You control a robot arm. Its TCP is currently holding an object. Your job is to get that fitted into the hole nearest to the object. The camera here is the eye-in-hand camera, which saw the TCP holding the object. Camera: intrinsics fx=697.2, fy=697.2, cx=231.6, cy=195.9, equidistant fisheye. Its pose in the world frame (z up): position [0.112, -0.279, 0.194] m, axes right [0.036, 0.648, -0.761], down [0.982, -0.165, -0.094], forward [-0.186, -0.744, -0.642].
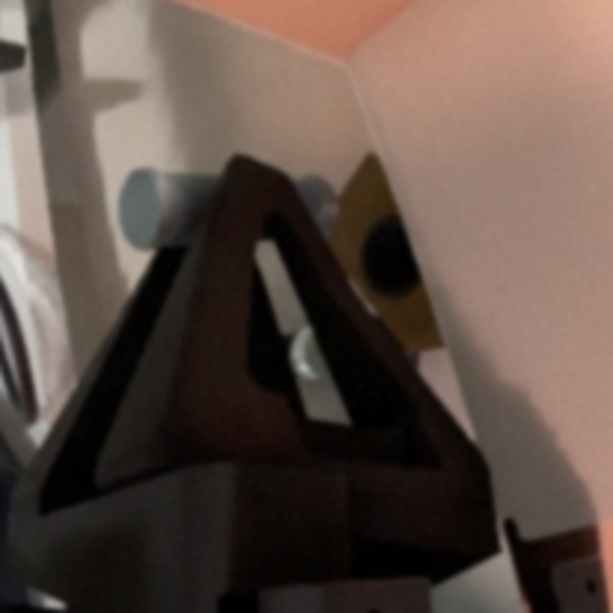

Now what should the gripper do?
Swing the object's back end 5° toward the top of the picture, pivoting on its leading end. Move the object 11 mm toward the bottom of the picture and 2 mm nearer to the camera. Then guide it straight in.
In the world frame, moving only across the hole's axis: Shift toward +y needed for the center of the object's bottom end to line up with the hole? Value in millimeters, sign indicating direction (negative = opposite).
0
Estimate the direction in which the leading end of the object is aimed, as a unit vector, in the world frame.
[-0.08, 0.01, -1.00]
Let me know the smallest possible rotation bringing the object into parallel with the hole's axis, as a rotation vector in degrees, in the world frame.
[0, -5, 0]
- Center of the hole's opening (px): (392, 257)
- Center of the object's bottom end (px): (313, 208)
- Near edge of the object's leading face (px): (340, 210)
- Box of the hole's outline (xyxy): [365, 222, 421, 292]
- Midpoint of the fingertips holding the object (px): (234, 185)
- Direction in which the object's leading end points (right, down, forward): [0.76, 0.01, 0.65]
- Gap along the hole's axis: 31 mm
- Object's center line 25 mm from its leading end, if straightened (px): (235, 199)
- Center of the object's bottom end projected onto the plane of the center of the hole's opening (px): (390, 218)
